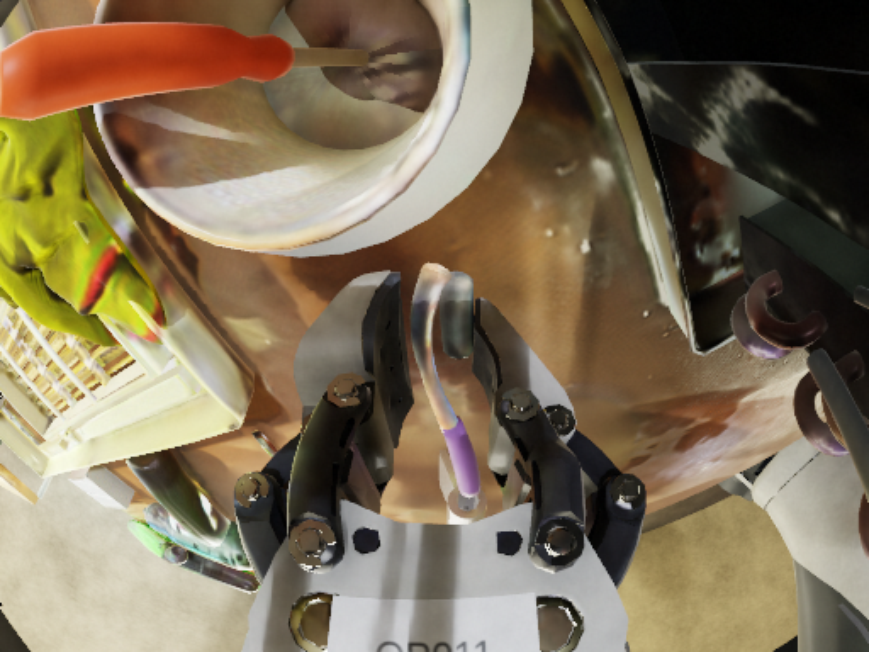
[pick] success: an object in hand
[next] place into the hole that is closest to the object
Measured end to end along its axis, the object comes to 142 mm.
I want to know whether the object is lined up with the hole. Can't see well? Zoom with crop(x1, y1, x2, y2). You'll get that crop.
crop(390, 390, 560, 560)
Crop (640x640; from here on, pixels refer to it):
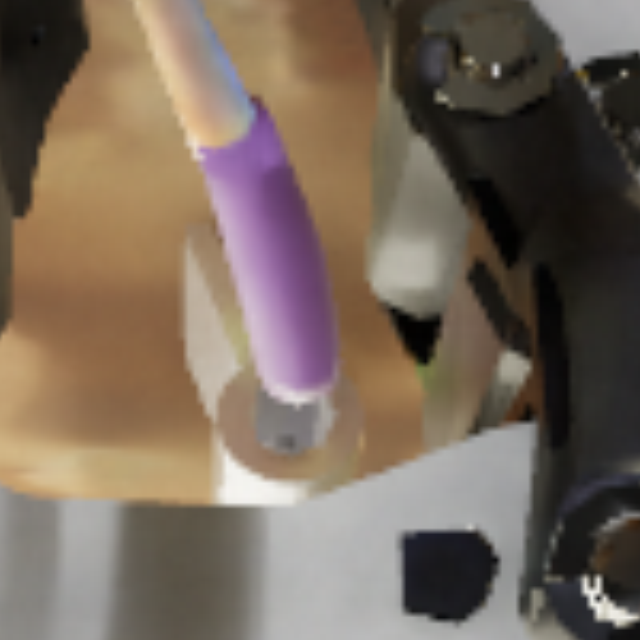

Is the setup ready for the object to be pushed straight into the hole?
Not yet. Tilt the object's tail end 7.9° right and 2.6° away from the camera, pivoting on its leading end. Move the object 2.6 mm away from the camera. Then slide it straight in.
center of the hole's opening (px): (290, 416)
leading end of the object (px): (299, 368)
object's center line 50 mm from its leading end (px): (264, 185)
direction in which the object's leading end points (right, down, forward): [0.16, 0.77, 0.61]
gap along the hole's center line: 21.5 mm
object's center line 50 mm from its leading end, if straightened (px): (321, 174)
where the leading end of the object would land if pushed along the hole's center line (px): (291, 430)
